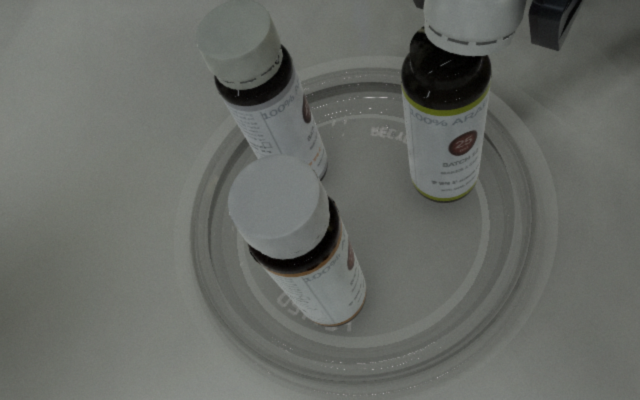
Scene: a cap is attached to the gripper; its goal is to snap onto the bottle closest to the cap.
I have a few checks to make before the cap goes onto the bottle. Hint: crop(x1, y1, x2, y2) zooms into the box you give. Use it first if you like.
crop(350, 0, 540, 190)
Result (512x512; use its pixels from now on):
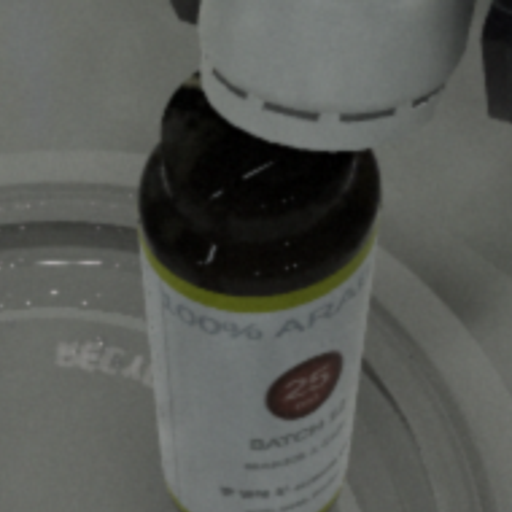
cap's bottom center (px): (319, 82)
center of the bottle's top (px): (258, 123)
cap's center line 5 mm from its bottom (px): (330, 29)
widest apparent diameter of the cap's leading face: 243 px
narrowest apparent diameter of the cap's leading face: 132 px
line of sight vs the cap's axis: 58 deg
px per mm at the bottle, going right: 10.9
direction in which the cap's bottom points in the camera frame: [0.04, 0.64, 0.76]
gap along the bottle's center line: 8.9 mm
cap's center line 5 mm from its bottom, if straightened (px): (322, 39)
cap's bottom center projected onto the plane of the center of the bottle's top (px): (315, 151)

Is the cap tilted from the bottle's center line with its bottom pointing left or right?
left

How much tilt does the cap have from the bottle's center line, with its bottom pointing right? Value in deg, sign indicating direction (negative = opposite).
-6

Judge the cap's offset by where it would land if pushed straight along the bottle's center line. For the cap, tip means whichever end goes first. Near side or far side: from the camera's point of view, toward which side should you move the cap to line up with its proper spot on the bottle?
Far side

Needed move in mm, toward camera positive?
-3.5 mm

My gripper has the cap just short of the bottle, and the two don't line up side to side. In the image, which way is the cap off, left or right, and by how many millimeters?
Right, 5.3 mm

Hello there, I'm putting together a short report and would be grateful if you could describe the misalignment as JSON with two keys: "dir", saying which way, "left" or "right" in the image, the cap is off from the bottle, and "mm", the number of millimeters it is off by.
{"dir": "right", "mm": 5.3}

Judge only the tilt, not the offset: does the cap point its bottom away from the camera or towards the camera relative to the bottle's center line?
towards

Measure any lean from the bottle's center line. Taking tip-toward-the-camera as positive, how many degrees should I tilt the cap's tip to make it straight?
-15 degrees
